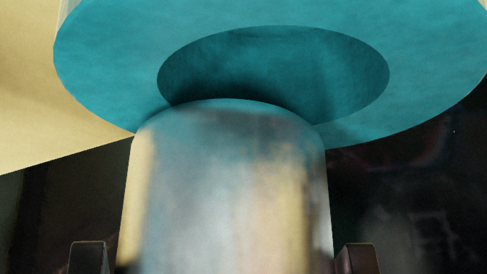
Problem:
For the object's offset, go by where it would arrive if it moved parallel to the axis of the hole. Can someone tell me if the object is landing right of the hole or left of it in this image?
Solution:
It's landing left of it.

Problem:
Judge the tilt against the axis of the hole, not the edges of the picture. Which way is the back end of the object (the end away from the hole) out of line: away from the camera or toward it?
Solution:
Toward it

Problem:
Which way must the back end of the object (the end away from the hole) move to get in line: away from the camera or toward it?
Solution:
Away from the camera

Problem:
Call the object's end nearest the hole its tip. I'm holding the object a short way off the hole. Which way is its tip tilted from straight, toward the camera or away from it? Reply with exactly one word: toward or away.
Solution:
away

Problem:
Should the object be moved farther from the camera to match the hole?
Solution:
No
